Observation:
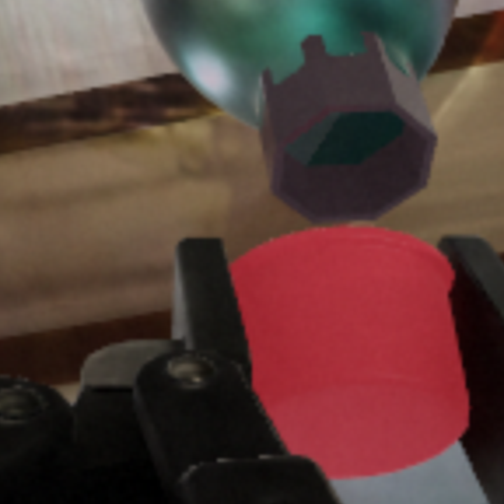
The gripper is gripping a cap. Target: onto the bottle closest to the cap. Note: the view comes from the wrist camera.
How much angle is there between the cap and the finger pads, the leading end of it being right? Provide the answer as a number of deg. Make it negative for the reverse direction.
0
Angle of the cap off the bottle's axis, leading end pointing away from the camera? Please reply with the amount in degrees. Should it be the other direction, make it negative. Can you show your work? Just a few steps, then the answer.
If it were straight, the cap would be seen about 50° from end-on
It's seen about 58° from end-on
Its back end leans 58 - 50 = 8° farther from the camera, so its leading end points closer to the camera
=> -8
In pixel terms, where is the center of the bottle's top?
[352, 166]
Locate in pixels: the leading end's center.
[331, 293]
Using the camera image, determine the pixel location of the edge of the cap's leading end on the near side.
[310, 227]
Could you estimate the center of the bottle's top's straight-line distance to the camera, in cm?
18.7 cm
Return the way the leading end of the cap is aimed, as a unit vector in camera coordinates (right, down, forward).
[0.01, -0.80, 0.60]
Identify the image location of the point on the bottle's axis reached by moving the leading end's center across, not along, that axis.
[388, 291]
